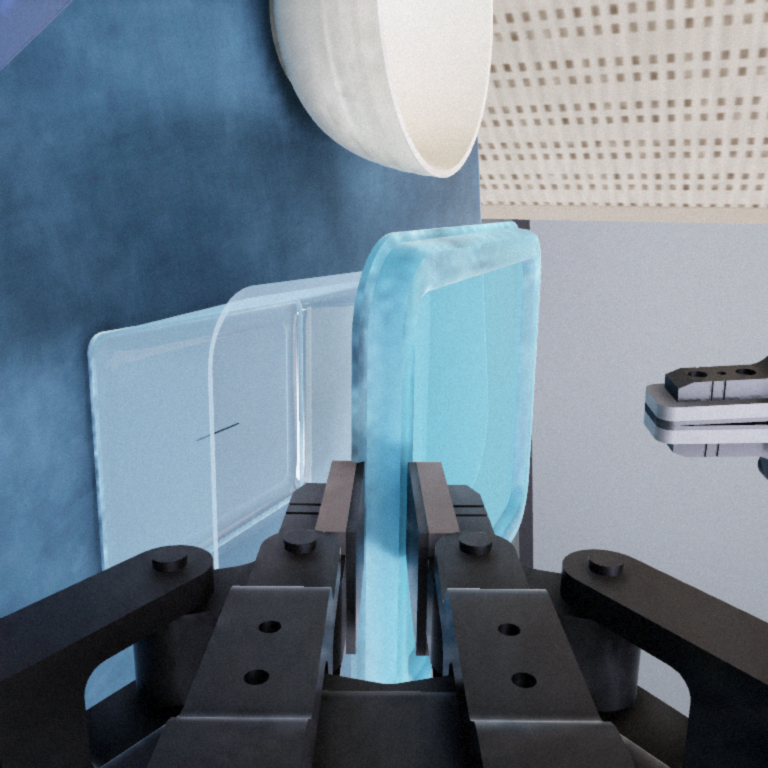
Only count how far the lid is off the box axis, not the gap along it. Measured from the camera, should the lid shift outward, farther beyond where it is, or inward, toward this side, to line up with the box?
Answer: Outward
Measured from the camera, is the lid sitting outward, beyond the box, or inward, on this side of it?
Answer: Inward
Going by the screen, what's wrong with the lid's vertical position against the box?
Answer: It's high
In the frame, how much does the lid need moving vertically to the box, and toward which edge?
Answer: 11 mm, toward the bottom edge
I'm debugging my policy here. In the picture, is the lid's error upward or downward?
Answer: Upward
